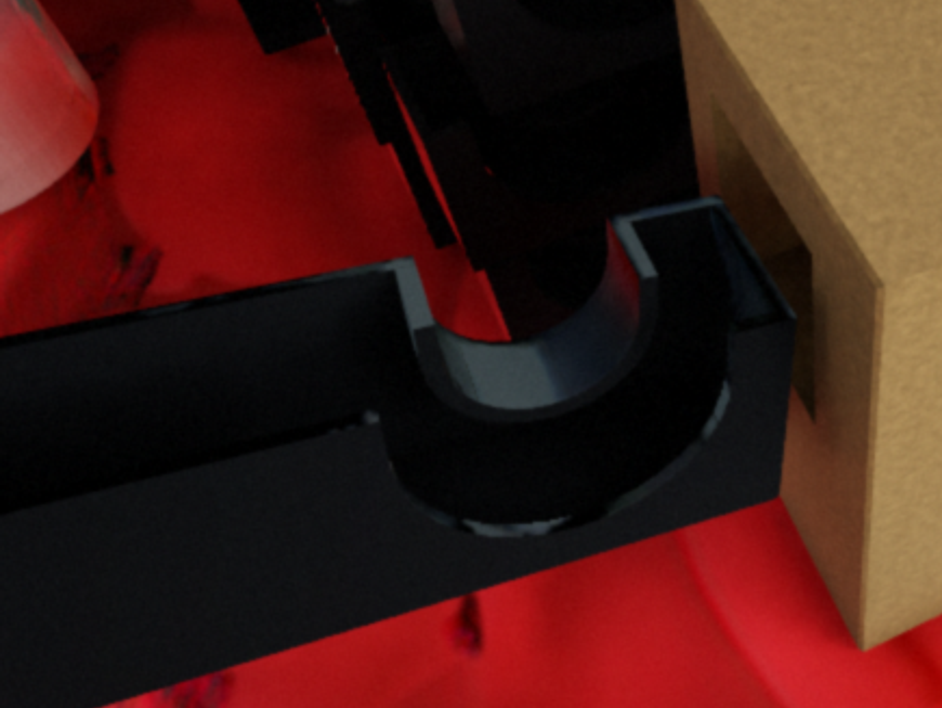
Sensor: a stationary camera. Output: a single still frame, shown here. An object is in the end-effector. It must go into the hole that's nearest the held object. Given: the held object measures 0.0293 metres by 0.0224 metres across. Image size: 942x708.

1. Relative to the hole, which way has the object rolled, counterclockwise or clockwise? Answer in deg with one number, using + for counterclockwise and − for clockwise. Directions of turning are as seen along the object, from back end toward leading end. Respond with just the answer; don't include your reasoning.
8.4
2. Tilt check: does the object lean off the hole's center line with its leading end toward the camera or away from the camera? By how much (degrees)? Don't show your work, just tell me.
away, 6.8 deg
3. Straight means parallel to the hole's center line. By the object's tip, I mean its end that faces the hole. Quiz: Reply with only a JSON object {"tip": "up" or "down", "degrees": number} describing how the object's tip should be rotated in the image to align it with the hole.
{"tip": "up", "degrees": 7.2}
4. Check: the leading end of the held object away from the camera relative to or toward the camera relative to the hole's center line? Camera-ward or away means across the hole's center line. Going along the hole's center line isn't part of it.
toward
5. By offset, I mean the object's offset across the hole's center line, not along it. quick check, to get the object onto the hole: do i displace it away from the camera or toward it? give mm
away from the camera, 5.0 mm
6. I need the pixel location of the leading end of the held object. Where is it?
(749, 348)
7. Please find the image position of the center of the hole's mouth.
(764, 264)
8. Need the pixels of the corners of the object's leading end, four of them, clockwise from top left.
(718, 194), (797, 317), (779, 498), (712, 372)
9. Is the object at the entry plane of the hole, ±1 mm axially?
no
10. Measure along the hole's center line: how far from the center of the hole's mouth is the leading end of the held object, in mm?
6.5 mm
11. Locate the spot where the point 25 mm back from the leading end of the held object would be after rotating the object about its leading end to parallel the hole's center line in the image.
(545, 429)
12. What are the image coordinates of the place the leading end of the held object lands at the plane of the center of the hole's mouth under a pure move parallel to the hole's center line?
(799, 328)
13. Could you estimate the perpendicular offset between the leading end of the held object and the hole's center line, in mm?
10.1 mm
